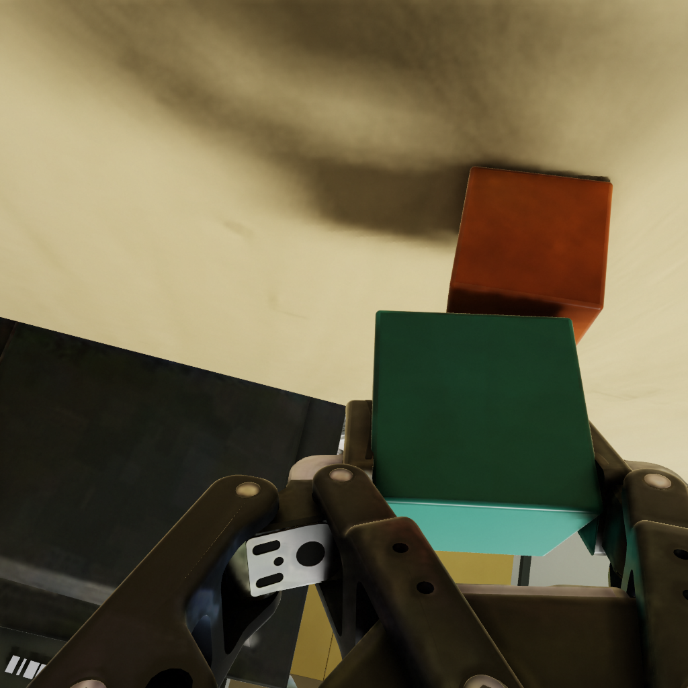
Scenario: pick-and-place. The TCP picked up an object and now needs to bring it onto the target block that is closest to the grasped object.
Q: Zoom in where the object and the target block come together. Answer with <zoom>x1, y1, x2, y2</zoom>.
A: <zoom>298, 170, 688, 560</zoom>
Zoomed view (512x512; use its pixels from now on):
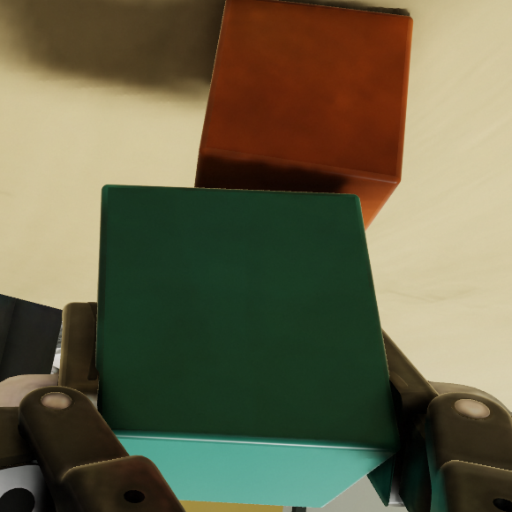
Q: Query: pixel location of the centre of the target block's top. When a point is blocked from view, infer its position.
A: (283, 205)
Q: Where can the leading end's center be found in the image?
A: (212, 246)
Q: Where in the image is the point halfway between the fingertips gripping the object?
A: (210, 341)
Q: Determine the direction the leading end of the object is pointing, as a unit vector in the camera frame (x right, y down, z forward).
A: [0.06, -0.87, 0.50]
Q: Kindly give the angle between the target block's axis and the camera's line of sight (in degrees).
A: 66.4°
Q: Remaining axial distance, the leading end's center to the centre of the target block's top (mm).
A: 11 mm
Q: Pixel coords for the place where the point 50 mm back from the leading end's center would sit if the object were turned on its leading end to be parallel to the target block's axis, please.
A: (174, 476)
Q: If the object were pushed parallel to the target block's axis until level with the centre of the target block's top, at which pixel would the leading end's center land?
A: (219, 203)
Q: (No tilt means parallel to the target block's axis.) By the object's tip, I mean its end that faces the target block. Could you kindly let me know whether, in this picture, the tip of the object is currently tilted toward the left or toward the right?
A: The tip is tilted toward the left.
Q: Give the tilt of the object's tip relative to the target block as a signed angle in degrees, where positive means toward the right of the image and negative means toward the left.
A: -10.6°
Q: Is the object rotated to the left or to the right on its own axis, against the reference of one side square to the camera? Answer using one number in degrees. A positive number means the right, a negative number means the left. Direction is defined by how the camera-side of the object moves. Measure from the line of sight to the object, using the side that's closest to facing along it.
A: +9.5
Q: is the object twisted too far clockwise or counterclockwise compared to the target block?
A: clockwise
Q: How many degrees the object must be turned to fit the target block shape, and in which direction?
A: 3.4° counterclockwise
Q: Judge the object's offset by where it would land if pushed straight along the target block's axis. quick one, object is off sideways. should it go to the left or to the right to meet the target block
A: to the right
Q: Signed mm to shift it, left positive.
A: -14 mm
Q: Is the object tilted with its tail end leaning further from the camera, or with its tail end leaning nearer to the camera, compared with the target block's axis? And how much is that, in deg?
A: Nearer, 8.7°
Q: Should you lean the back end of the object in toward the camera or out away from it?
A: away
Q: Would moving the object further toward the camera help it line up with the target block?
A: Yes
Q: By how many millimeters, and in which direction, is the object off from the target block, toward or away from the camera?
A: 4 mm away from the camera
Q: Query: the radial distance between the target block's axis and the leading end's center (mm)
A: 14 mm
